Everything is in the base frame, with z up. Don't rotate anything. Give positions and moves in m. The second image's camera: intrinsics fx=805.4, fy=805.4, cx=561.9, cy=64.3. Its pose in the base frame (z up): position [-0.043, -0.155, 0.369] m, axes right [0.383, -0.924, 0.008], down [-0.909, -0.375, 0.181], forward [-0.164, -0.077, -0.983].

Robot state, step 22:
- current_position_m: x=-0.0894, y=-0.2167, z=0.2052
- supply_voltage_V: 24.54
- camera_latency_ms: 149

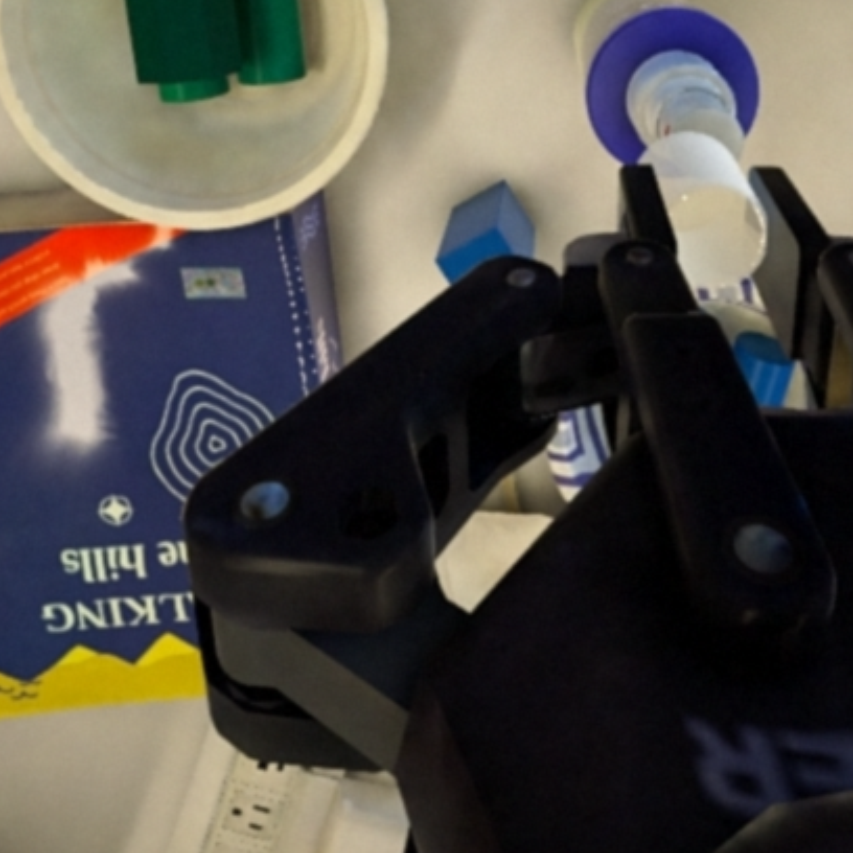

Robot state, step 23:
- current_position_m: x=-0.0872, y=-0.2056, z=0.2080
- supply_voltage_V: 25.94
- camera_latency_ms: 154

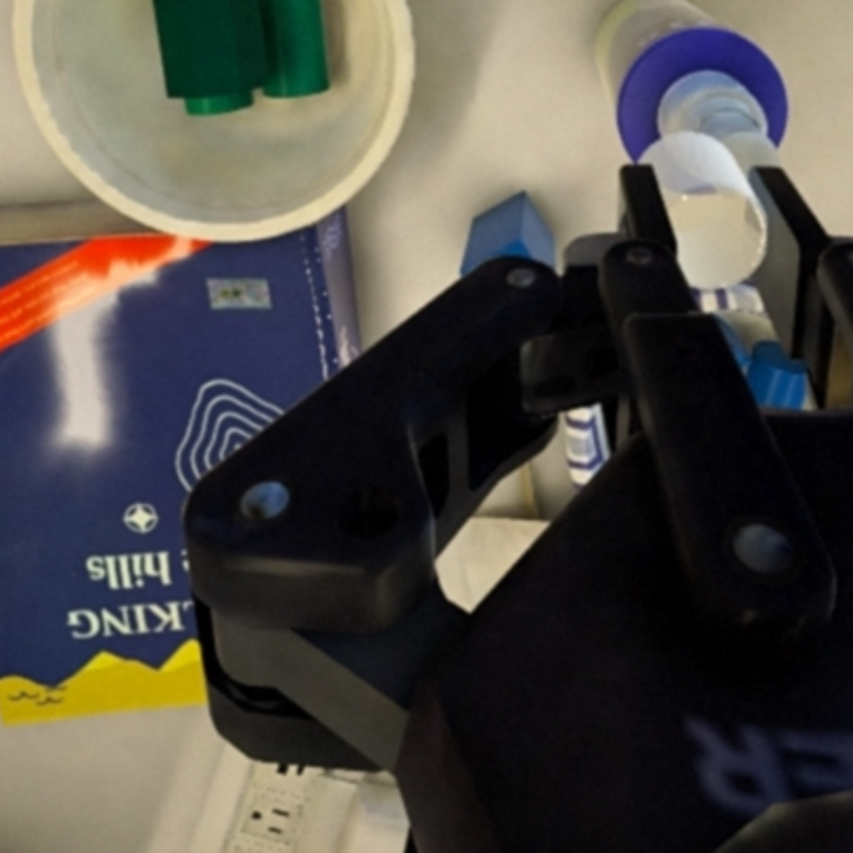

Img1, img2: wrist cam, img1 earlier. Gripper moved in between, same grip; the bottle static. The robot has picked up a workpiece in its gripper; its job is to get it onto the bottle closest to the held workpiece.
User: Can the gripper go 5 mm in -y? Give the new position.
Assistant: x=-0.0872, y=-0.2106, z=0.2080

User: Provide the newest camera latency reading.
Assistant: 154 ms
